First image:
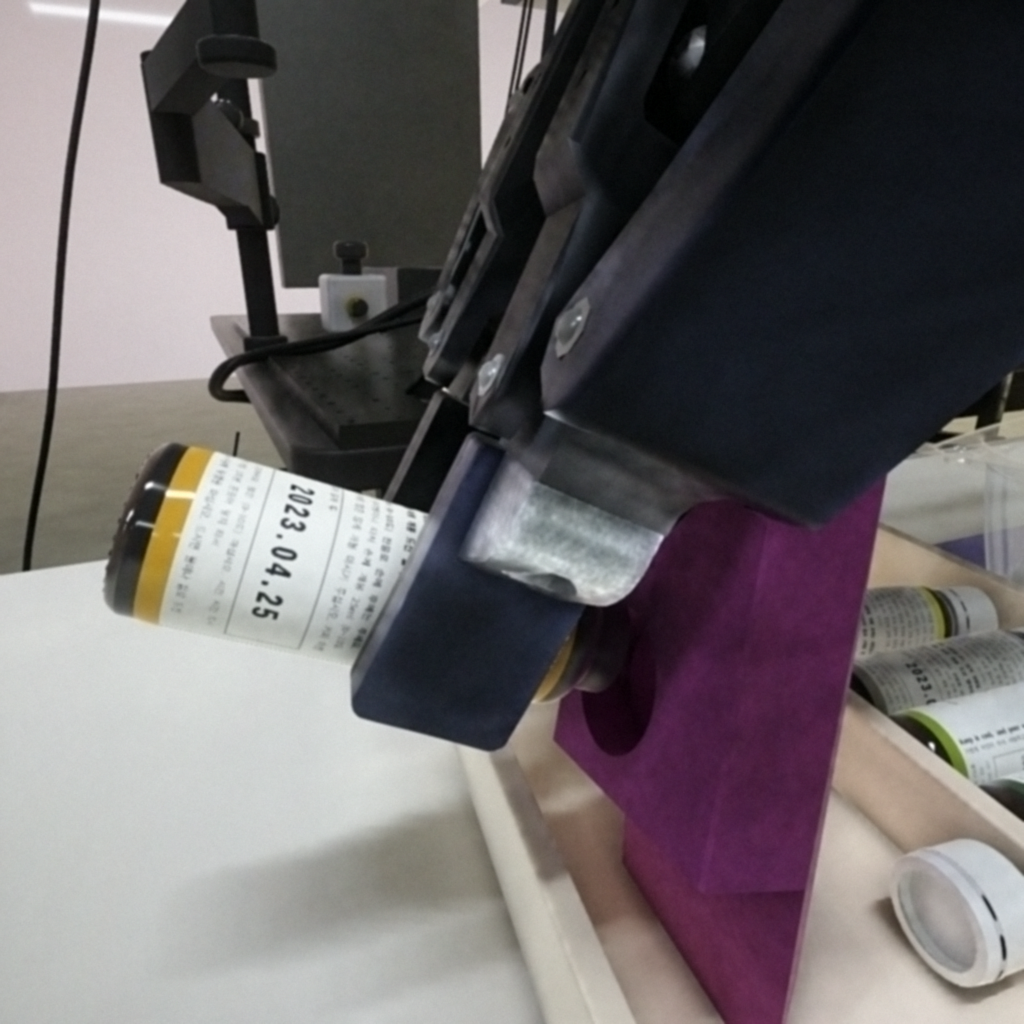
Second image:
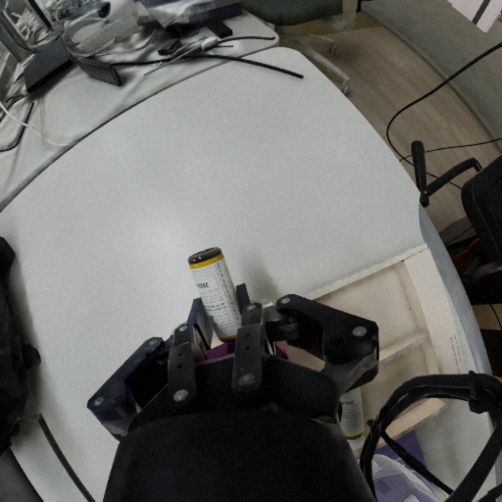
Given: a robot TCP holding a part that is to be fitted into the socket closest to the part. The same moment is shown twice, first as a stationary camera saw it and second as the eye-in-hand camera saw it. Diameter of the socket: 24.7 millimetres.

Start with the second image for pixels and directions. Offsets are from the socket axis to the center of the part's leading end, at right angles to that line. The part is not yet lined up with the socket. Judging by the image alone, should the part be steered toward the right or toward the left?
Toward the right
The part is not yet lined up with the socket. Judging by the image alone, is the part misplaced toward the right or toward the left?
Toward the left
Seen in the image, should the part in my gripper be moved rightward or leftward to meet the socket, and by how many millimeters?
Rightward, 2.6 mm
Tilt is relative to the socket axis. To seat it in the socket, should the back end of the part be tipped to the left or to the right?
left
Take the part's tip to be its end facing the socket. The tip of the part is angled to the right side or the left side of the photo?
It is angled to the left side.
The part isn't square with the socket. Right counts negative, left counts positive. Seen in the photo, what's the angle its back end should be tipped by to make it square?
2°
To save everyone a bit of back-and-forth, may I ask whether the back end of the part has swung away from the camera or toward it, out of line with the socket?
Toward
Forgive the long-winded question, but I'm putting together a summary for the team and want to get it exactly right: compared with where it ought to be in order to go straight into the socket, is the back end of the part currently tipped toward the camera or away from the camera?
Toward
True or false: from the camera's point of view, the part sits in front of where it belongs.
True
